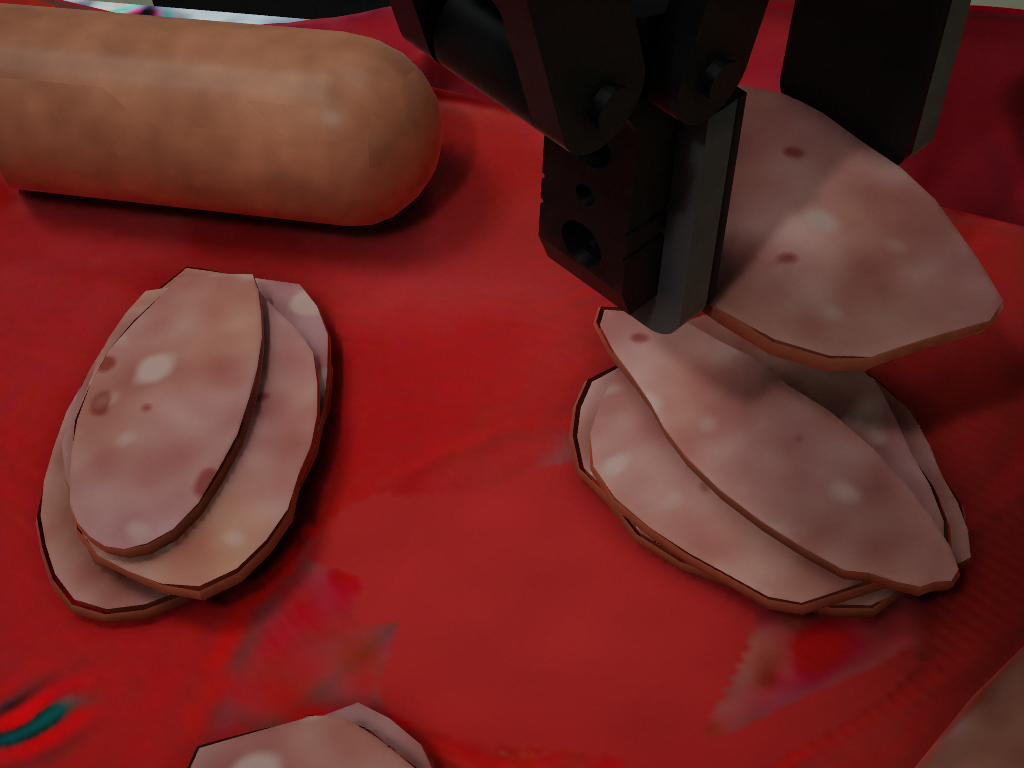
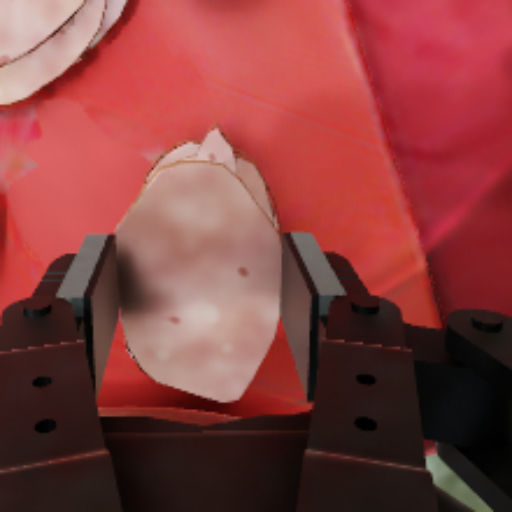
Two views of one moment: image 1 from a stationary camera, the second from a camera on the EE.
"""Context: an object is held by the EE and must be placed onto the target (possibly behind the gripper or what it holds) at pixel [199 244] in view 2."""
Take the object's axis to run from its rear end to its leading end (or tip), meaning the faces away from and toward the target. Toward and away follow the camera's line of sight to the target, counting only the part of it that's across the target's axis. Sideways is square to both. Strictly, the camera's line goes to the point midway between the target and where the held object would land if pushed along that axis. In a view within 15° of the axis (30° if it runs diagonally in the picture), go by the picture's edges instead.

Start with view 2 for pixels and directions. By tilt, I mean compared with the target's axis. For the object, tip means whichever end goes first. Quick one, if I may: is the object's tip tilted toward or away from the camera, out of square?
Toward
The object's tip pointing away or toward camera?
toward
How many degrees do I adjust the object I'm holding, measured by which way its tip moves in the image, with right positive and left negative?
10°
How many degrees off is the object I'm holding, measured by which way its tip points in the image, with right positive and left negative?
-10°
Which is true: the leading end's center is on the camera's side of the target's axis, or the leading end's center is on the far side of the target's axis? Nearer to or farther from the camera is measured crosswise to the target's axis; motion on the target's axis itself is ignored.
Camera's side
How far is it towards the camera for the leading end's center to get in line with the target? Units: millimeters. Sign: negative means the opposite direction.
-2.0
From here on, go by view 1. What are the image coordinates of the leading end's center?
[764, 221]
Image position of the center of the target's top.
[757, 435]
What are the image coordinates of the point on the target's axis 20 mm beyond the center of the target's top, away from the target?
[752, 343]
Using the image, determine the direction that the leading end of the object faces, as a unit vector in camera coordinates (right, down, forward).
[-0.07, 0.65, 0.76]
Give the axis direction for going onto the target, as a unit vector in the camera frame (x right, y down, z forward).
[0.12, 0.66, 0.74]
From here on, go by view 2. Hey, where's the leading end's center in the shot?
[197, 284]
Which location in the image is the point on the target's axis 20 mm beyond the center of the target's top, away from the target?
[191, 262]
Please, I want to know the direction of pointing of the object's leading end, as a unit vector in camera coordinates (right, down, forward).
[-0.01, -0.27, 0.96]
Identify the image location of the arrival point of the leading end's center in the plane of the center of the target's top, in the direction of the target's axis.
[212, 243]
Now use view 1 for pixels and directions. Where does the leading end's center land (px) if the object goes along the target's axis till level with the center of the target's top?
[771, 417]
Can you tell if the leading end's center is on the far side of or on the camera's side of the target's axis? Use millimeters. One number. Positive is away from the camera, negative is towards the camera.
3.4
